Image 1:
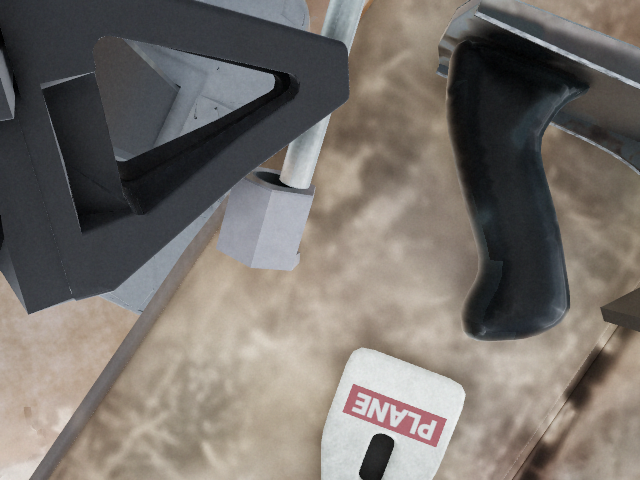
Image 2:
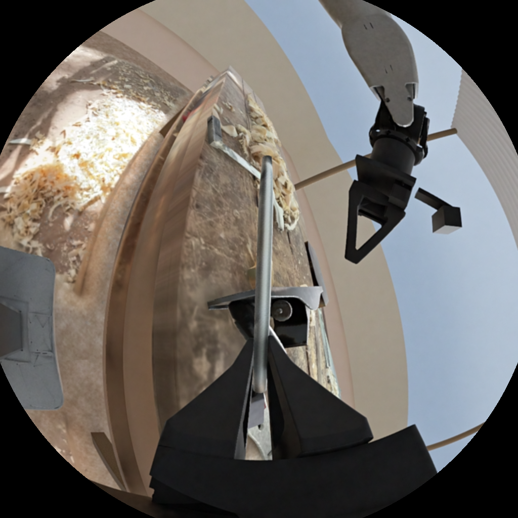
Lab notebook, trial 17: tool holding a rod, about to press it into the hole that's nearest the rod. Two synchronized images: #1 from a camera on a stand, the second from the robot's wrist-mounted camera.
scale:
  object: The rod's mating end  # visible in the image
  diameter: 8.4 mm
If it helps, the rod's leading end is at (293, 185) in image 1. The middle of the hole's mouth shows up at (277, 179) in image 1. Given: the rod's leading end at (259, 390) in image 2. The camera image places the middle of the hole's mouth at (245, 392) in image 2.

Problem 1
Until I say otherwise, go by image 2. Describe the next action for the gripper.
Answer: Shift the rod 8 mm left. Then slide it straight in.
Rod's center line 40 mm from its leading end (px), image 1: (337, 36)
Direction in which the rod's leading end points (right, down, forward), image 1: [-0.29, 0.90, 0.32]
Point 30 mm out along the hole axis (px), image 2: (245, 351)
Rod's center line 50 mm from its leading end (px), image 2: (262, 316)
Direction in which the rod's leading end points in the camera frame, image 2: [-0.03, 1.00, -0.06]
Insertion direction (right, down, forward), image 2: [-0.02, 1.00, -0.06]
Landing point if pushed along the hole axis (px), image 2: (259, 391)
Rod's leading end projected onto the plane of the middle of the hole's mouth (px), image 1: (292, 190)
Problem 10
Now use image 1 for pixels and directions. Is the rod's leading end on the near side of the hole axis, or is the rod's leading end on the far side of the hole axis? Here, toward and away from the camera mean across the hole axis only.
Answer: Near side
